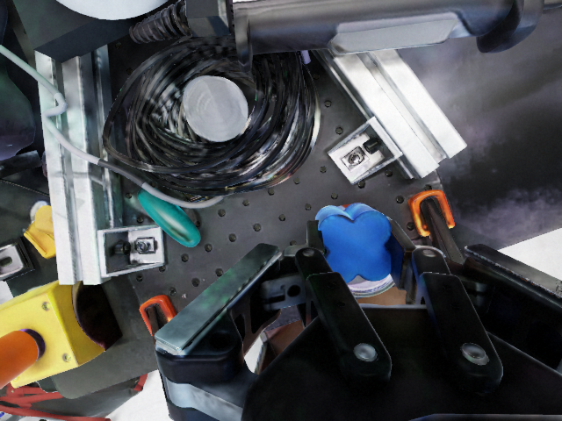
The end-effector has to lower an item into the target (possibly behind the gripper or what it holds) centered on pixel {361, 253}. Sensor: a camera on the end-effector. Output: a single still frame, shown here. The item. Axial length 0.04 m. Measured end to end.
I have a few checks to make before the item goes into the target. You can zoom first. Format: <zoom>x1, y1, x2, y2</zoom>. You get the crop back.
<zoom>220, 130, 420, 330</zoom>
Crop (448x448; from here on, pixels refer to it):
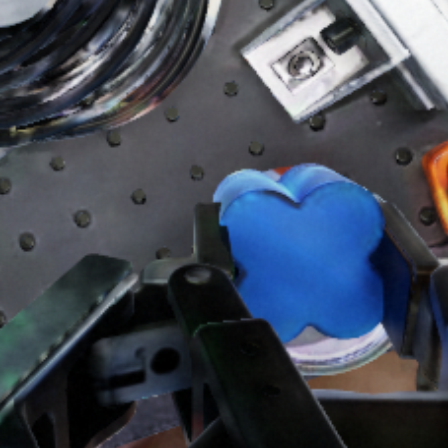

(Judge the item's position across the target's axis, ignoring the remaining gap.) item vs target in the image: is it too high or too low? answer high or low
high

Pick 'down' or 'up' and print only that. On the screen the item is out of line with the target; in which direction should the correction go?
down

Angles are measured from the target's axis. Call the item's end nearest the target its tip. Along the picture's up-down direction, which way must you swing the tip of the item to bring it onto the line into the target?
Downward

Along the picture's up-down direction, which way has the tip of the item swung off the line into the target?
Upward

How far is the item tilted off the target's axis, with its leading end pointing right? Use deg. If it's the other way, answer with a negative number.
-0.2
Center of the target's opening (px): (316, 277)
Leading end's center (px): (280, 230)
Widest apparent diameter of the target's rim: 184 px
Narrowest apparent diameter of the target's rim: 175 px
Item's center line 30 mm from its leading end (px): (297, 255)
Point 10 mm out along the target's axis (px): (322, 285)
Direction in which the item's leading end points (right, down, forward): [0.08, -0.13, 0.99]
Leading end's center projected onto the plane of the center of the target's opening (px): (271, 218)
